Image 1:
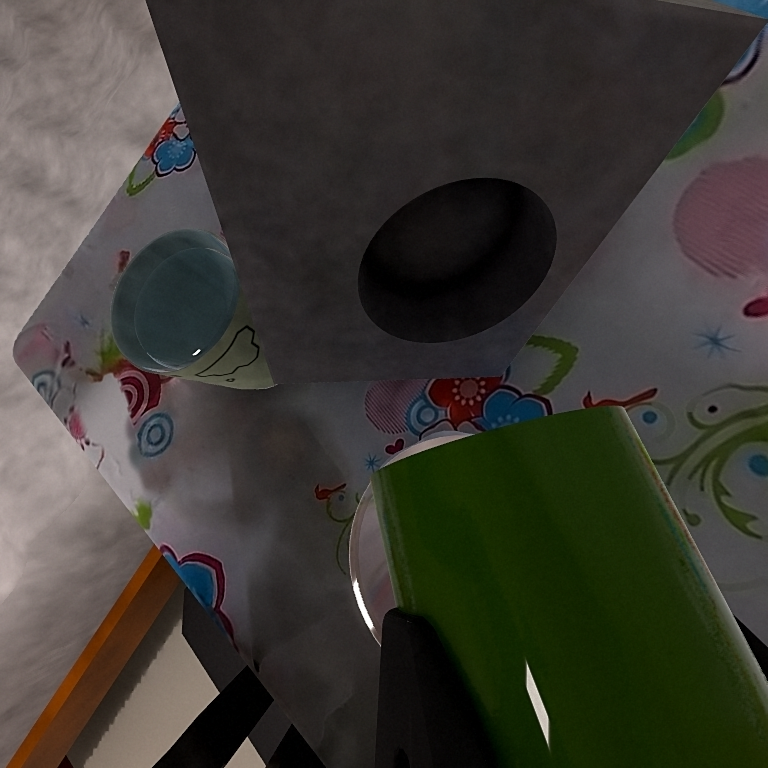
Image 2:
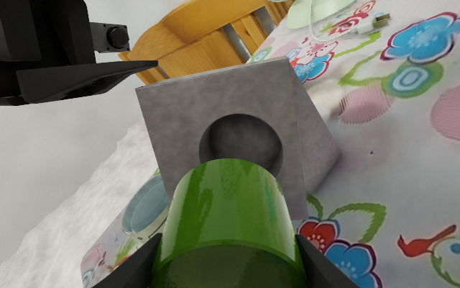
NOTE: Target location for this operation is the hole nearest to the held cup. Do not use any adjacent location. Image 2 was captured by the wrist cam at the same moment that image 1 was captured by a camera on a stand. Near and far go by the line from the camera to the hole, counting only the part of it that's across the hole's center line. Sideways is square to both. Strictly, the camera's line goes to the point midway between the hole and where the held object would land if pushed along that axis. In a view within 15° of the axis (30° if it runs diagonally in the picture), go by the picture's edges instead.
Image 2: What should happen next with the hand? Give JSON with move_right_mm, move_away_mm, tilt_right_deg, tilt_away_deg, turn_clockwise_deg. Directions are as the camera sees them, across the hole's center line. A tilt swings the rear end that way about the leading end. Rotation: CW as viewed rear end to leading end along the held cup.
{"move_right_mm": -2.3, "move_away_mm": -7.0, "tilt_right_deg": -10, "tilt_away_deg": -4, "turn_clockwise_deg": 0}
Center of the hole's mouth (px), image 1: (454, 281)
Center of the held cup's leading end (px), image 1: (486, 451)
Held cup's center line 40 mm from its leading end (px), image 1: (566, 681)
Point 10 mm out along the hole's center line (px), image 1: (462, 307)
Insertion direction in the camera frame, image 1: [-0.11, -0.85, 0.52]
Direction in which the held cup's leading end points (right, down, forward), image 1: [-0.22, -0.90, 0.37]
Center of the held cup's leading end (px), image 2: (228, 206)
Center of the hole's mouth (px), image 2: (240, 155)
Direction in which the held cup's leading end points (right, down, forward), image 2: [0.00, -0.45, 0.89]
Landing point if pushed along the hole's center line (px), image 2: (240, 166)
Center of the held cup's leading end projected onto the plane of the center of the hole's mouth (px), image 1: (443, 301)
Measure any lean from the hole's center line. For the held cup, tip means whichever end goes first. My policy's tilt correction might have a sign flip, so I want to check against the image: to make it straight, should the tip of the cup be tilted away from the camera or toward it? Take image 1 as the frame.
The tip should be tilted away from the camera.
